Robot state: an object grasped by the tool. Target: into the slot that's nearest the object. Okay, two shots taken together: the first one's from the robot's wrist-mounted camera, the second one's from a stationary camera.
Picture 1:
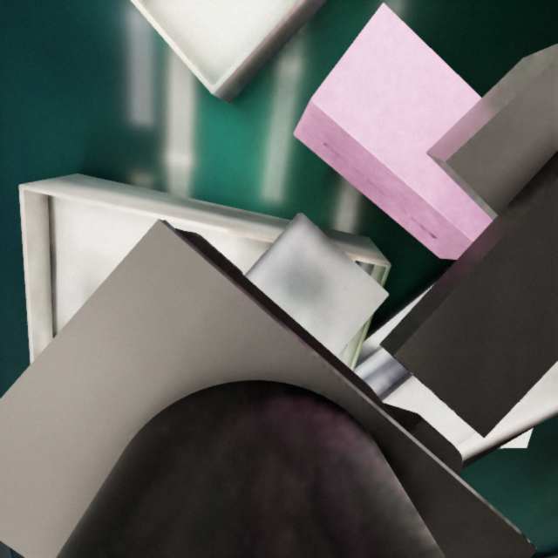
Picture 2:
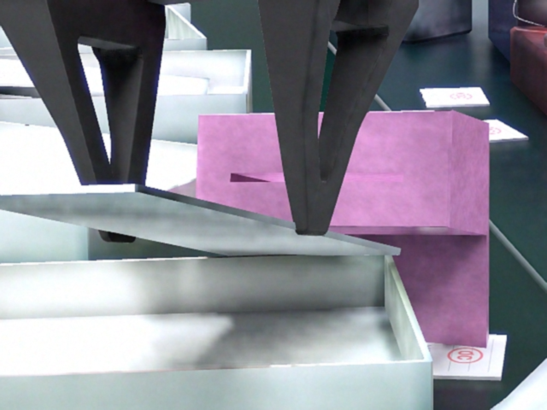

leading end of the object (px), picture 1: [345, 253]
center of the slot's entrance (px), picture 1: [381, 192]
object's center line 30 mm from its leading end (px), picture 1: [305, 300]
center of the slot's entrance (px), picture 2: [315, 177]
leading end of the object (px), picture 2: [314, 252]
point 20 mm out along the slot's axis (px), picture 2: [291, 171]
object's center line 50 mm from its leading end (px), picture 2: [239, 235]
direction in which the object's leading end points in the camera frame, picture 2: [0.46, 0.12, 0.88]
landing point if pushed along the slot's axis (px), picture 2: [342, 256]
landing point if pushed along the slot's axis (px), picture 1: [376, 213]

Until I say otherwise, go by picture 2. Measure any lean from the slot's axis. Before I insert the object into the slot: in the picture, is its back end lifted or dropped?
Lifted

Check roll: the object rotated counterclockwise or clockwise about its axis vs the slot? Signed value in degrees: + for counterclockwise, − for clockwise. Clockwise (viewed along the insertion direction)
+1

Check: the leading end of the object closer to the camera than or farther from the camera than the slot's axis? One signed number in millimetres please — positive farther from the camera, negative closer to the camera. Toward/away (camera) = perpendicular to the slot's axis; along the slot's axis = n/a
-14.6

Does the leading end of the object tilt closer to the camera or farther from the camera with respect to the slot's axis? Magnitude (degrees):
closer, 5°

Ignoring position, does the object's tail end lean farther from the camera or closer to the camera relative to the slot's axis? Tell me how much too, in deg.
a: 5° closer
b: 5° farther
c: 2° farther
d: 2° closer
b

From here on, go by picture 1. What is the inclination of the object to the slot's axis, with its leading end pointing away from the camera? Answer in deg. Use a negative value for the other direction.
+3

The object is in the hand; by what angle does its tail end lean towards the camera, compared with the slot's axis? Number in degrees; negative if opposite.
+3
